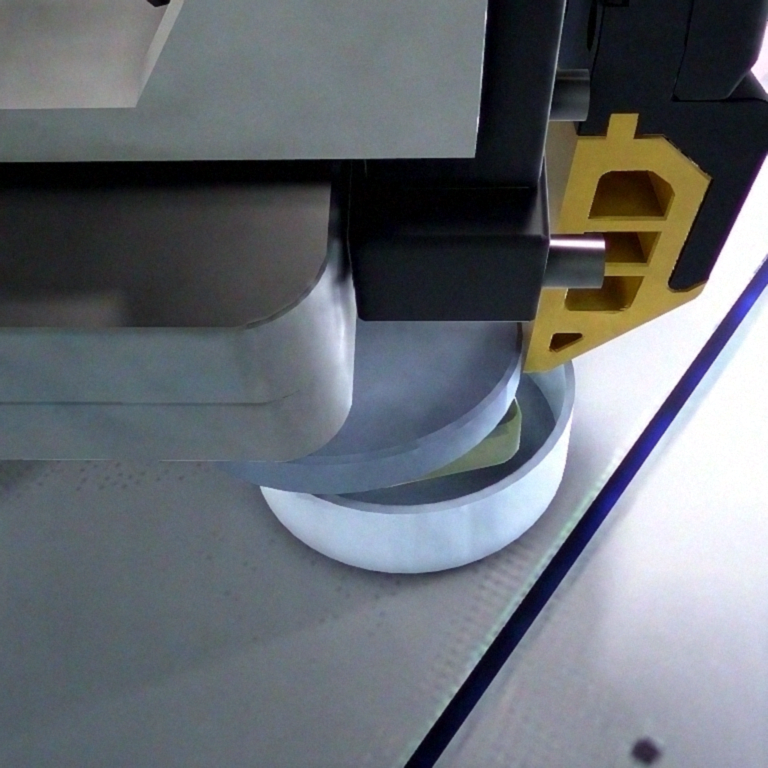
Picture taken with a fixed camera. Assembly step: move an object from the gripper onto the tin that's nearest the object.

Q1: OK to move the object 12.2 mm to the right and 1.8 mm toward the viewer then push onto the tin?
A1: Not yet. Swing the object's tail end 5 degrees toward the viewer, pivoting on its leading end. Then make that move, and push it straight on.
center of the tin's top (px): (405, 375)
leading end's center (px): (340, 358)
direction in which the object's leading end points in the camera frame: [0.05, 0.74, 0.67]
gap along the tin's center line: 4.5 mm
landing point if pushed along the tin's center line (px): (342, 374)
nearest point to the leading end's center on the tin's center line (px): (404, 359)
